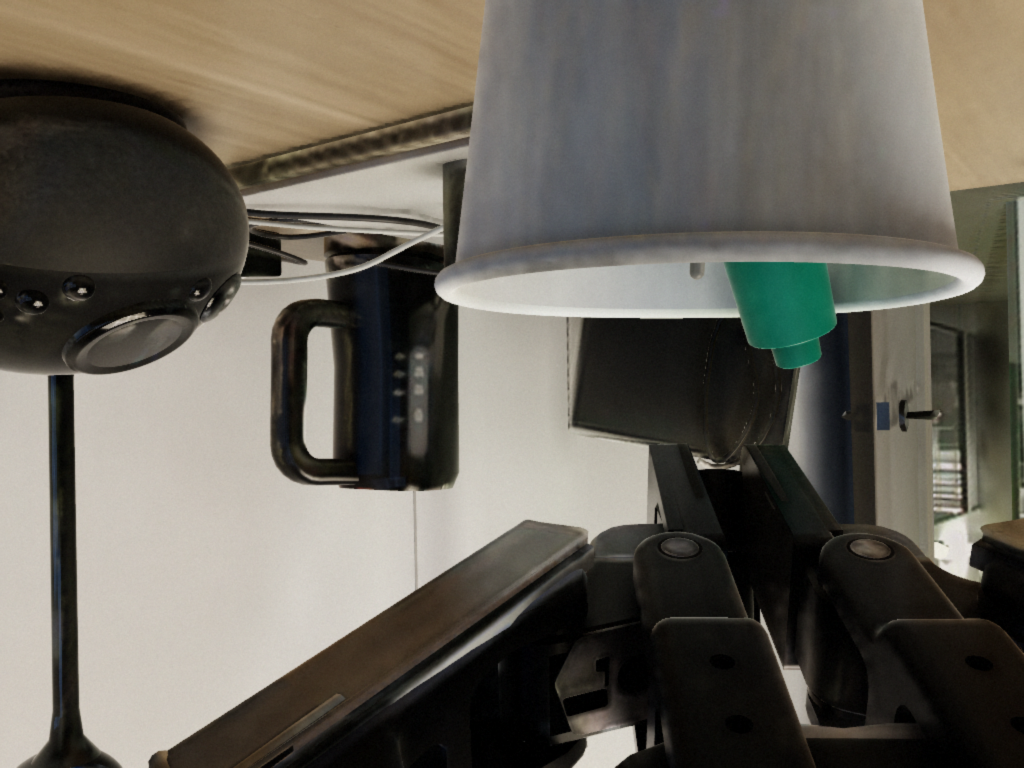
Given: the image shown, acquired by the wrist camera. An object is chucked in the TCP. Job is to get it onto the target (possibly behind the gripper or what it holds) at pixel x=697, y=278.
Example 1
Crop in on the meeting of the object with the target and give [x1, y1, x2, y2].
[590, 230, 900, 540]
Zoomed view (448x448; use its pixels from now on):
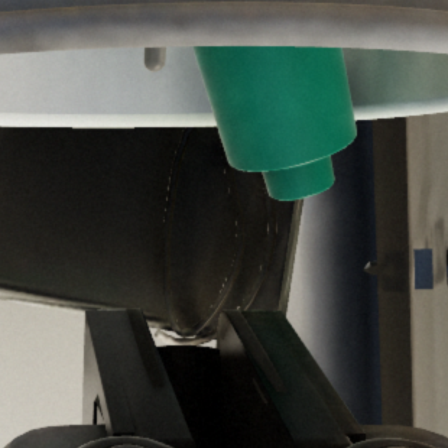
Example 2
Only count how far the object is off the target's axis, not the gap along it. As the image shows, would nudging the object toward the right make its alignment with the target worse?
Yes
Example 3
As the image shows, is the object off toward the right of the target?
Yes
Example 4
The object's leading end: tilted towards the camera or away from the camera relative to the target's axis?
away
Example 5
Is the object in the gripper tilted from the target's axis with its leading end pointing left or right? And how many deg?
left, 2 degrees
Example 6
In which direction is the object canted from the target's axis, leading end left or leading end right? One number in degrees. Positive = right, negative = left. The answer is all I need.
-2
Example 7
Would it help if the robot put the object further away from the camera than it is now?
No
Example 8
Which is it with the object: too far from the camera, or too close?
Too far from the camera, 4.3 mm.
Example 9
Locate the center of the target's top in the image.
(155, 70)
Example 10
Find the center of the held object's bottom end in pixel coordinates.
(174, 356)
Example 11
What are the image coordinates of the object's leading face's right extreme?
(225, 354)
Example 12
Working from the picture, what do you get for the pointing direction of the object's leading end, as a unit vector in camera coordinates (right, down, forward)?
[0.01, -0.95, 0.31]
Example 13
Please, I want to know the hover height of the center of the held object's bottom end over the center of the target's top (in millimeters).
35.0 mm
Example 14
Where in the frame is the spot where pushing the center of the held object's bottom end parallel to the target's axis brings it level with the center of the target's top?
(169, 73)
